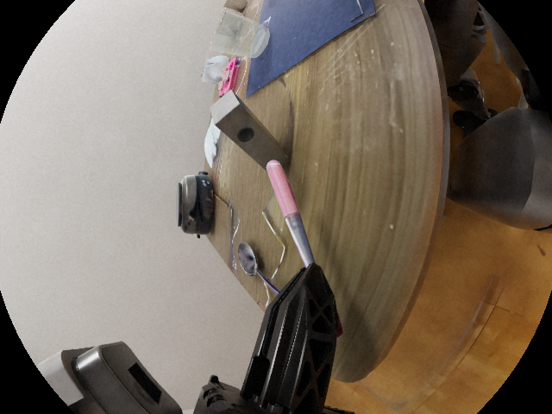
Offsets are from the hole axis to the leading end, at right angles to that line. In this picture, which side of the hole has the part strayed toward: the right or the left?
It has strayed toward the right.

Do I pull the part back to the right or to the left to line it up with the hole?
left

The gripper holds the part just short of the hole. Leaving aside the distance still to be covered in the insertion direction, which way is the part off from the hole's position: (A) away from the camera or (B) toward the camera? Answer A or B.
A

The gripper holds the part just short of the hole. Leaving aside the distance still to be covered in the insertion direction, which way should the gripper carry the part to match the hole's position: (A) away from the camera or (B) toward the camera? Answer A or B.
B

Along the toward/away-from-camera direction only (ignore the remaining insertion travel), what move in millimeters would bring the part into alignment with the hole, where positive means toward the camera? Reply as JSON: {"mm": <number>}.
{"mm": 8.9}

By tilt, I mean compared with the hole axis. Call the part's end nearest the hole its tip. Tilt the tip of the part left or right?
Left

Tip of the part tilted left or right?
Right

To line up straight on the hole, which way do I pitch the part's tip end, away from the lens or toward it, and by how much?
Away from the lens, 7.5°

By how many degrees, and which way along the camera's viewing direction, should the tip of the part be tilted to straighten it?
7.5° away from the camera
